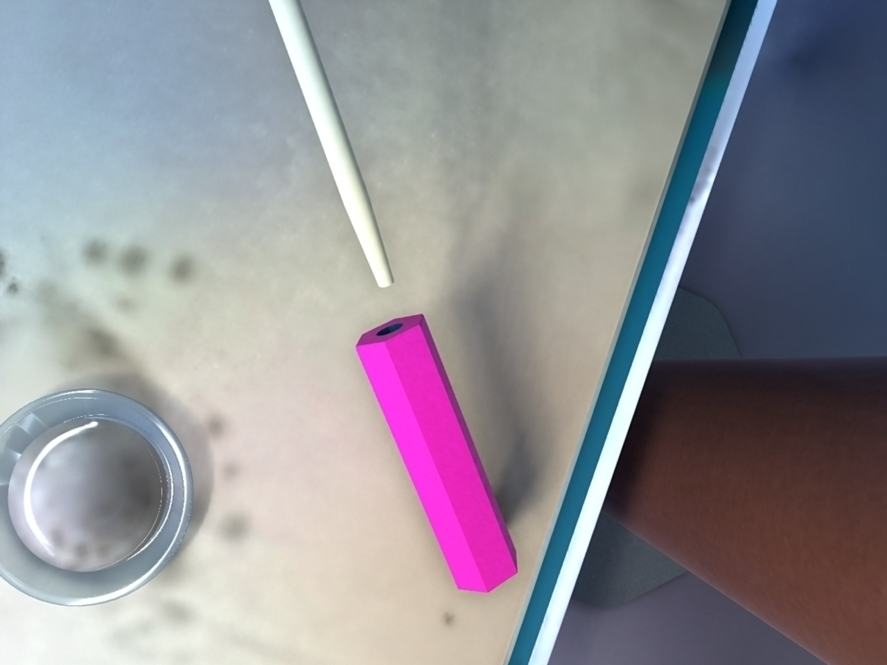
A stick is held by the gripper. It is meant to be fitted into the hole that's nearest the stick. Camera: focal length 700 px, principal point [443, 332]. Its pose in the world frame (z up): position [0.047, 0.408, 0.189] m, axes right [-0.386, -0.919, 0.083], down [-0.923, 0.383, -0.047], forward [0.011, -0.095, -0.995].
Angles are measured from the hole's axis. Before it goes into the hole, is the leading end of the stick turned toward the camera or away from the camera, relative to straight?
away

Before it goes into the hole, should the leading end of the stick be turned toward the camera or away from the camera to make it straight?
toward

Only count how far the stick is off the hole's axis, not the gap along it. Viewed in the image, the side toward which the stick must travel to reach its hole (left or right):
Left

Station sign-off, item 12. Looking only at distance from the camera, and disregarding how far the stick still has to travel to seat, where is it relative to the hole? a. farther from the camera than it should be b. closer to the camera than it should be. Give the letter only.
b

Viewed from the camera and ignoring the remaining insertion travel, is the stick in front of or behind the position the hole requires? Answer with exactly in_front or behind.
in_front

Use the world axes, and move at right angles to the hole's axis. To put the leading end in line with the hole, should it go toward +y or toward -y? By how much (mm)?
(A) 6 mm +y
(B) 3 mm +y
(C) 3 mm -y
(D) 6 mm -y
B

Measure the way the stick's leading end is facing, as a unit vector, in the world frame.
[-0.86, 0.02, -0.52]

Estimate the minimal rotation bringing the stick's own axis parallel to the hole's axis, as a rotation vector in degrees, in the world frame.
[0, 15, 1]

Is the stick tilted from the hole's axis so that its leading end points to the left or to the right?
Left
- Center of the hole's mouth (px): [389, 329]
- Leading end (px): [387, 284]
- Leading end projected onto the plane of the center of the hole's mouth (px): [403, 326]
